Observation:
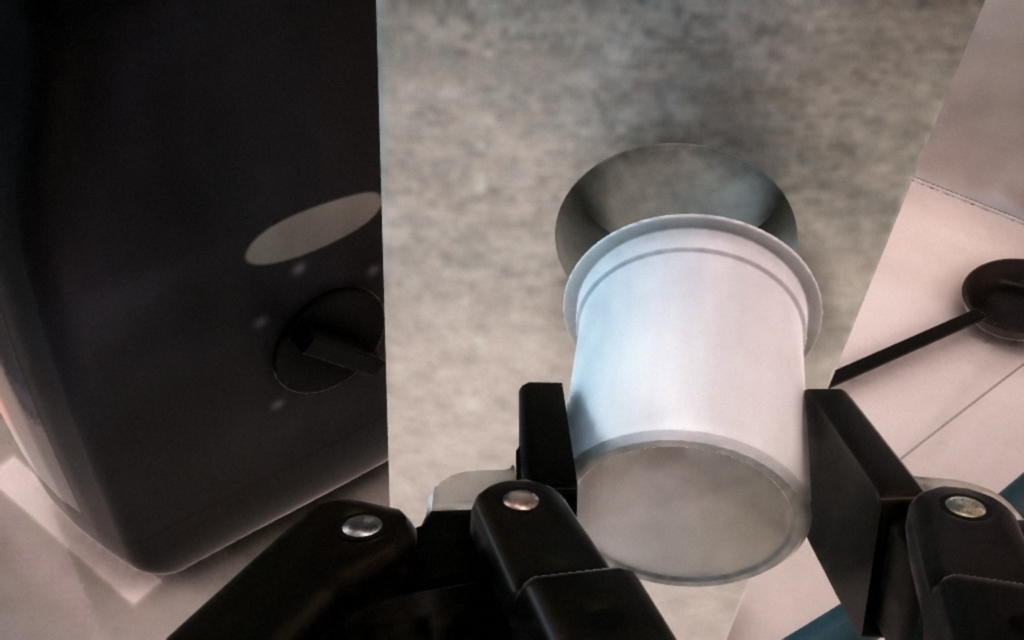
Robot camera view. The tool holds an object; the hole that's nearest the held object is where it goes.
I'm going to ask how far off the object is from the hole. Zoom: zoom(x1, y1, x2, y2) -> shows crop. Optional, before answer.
zoom(380, 50, 950, 620)
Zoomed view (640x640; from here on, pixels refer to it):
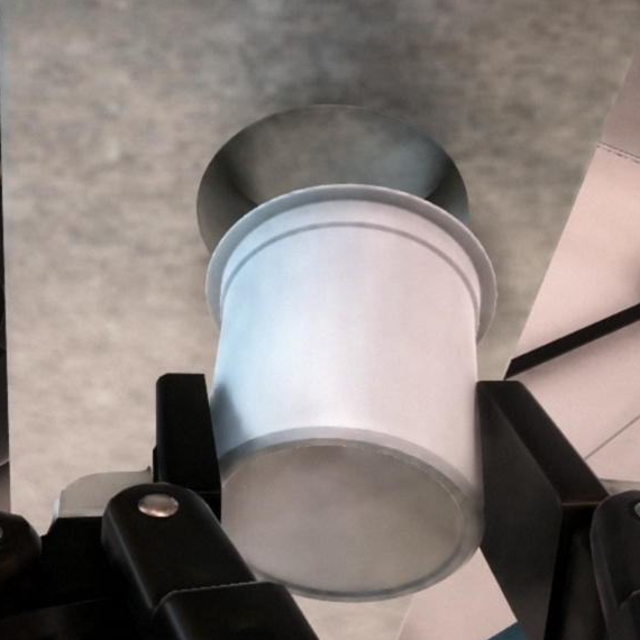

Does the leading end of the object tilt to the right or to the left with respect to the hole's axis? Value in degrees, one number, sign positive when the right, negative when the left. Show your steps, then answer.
Leading end at (348, 292)
30 mm back along its center line: (341, 435)
If it were straight, that would be at (342, 435)
The difference has a component of 1.3 px to the left
At about 7.11 px/mm, that's 1.3 / 7.11 = 0.2 mm
Its tail end leans asin(0.2 / 30) = 0° that way
Answer: 0

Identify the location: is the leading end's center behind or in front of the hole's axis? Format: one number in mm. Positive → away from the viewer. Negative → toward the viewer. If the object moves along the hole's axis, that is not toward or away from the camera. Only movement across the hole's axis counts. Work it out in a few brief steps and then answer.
Leading end at (348, 292), hole at (329, 217)
Gap along the axis ≈ 19.4 mm
Pushed straight in, it lands at (351, 216)
Its miss has a component of 1.7 px toward the viewer
Scale that way ≈ 4.52 px/mm
Offset = 1.7 / 4.52 = 0.4 mm
Answer: -0.4

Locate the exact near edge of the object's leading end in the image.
(355, 179)

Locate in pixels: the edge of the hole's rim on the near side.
(334, 104)

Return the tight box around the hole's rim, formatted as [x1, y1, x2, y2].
[196, 105, 468, 314]

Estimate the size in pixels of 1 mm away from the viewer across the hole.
4.5

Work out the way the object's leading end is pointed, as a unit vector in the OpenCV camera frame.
[0.15, -0.68, 0.71]

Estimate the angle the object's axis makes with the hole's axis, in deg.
0
